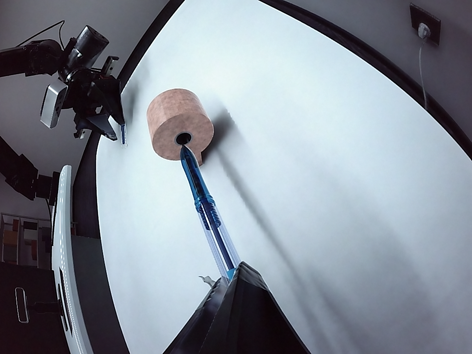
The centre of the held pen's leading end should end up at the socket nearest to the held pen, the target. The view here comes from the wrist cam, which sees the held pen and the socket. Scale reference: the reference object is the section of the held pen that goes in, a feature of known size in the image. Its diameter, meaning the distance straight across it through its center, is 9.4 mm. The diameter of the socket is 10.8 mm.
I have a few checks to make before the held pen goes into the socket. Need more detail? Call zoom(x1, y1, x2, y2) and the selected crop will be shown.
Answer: zoom(120, 110, 220, 210)
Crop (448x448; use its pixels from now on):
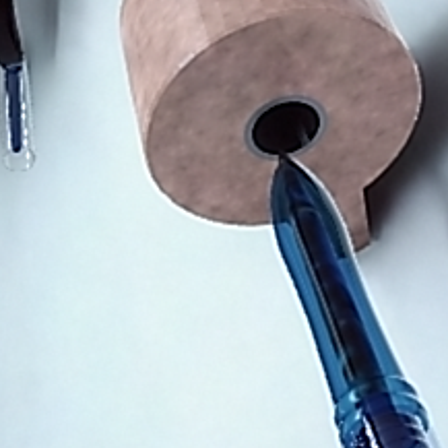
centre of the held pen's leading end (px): (280, 150)
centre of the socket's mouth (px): (286, 128)
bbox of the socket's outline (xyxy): [251, 101, 320, 154]
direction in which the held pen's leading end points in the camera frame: [-0.38, -0.67, 0.63]
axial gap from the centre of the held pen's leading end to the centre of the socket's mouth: 2 mm
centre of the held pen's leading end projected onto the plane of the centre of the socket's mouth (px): (277, 141)
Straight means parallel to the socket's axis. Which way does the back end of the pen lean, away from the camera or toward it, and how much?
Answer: Toward the camera, 9 degrees.
